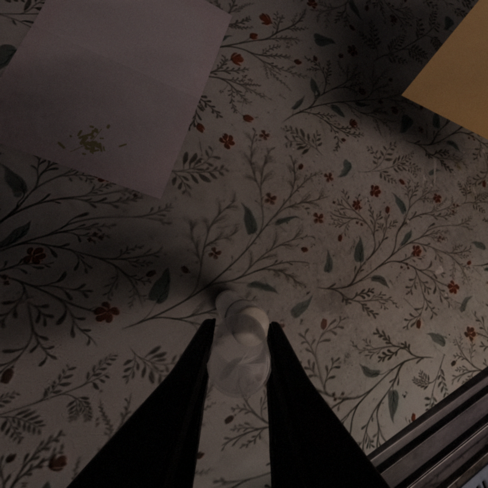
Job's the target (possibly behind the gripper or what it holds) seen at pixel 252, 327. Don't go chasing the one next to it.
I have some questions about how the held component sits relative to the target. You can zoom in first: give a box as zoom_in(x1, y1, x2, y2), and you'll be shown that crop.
zoom_in(170, 290, 290, 410)
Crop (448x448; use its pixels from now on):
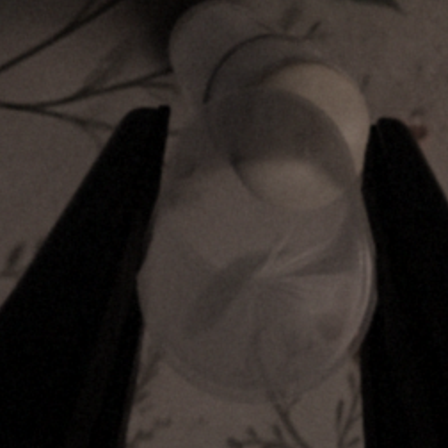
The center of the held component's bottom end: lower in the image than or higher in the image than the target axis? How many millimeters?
2.0 mm lower
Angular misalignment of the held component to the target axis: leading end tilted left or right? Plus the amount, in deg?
12.5 deg right
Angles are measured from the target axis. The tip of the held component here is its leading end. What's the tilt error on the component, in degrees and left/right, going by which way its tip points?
12.5° right
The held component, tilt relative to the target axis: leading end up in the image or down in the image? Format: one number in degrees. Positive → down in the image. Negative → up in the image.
-3.8
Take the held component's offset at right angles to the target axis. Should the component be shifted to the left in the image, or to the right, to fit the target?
It should be shifted to the right.
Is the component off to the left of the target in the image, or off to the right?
It's off to the left.
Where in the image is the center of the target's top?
[306, 139]
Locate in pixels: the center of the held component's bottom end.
[259, 184]
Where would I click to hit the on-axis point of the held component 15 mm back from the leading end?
[258, 236]
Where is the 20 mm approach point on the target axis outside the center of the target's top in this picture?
[348, 180]
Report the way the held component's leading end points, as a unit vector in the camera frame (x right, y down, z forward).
[-0.01, 0.05, 1.00]
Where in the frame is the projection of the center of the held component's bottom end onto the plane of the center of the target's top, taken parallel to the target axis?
[242, 157]
